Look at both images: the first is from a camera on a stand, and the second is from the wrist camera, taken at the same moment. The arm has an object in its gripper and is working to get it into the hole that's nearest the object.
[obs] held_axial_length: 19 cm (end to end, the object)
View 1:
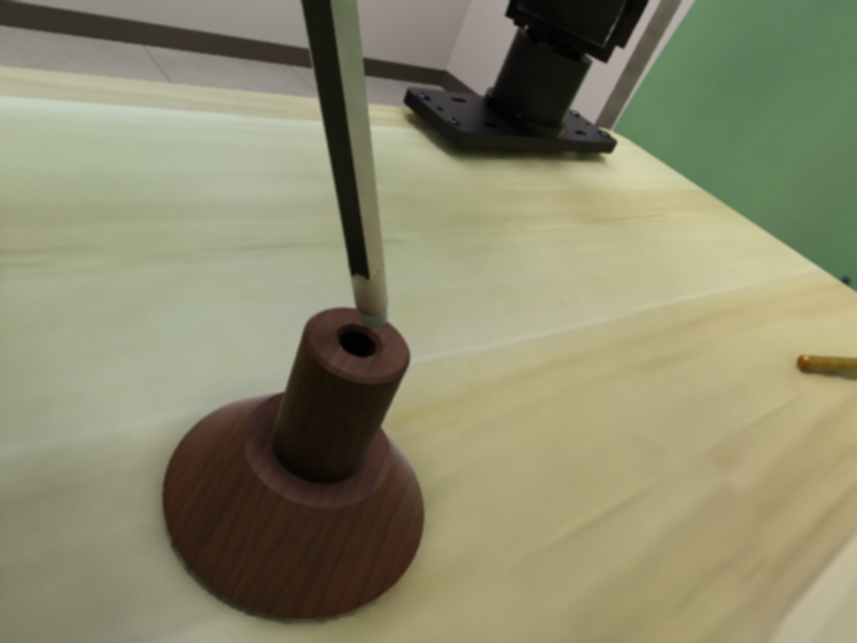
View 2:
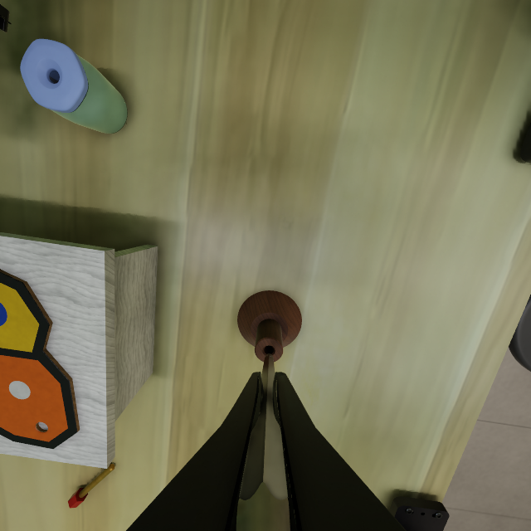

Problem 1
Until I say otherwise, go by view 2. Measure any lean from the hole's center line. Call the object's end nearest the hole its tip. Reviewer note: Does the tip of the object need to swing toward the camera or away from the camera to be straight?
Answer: The tip needs to swing 28° toward the camera.

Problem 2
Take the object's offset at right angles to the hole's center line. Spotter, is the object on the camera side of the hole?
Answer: No
